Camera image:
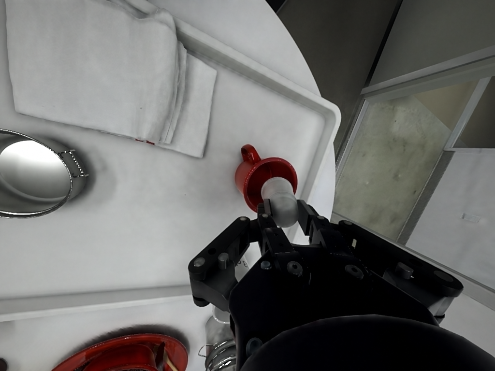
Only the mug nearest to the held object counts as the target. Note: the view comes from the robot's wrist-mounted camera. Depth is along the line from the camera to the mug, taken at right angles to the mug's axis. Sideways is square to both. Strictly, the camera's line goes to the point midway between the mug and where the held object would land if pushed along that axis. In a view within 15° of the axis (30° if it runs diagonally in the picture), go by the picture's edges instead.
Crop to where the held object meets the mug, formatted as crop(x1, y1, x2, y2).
crop(200, 120, 350, 270)
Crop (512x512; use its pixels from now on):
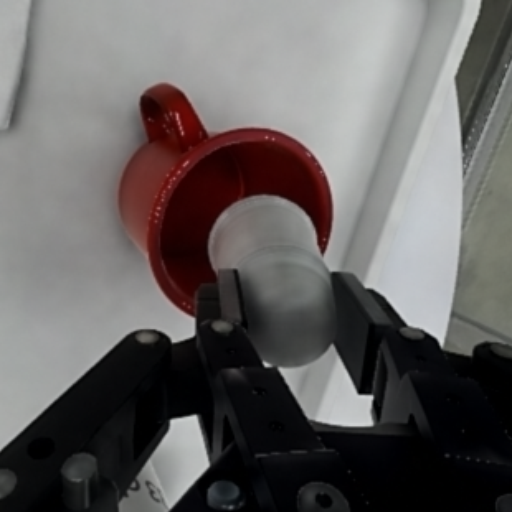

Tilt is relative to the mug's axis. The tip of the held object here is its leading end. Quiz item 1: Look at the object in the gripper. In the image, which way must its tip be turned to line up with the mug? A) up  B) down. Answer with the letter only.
B

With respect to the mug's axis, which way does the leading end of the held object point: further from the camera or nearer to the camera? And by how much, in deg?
17.4 degrees further

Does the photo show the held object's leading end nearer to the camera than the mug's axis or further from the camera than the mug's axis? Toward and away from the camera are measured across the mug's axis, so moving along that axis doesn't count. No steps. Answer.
further
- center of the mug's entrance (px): (248, 232)
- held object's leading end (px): (261, 245)
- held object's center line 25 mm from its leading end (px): (270, 269)
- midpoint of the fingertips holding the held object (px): (279, 296)
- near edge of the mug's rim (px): (174, 188)
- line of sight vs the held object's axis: 22.7 degrees
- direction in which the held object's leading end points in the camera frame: [0.06, -0.32, 0.95]
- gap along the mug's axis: 9.8 mm
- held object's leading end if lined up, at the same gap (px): (259, 238)
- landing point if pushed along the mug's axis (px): (250, 239)
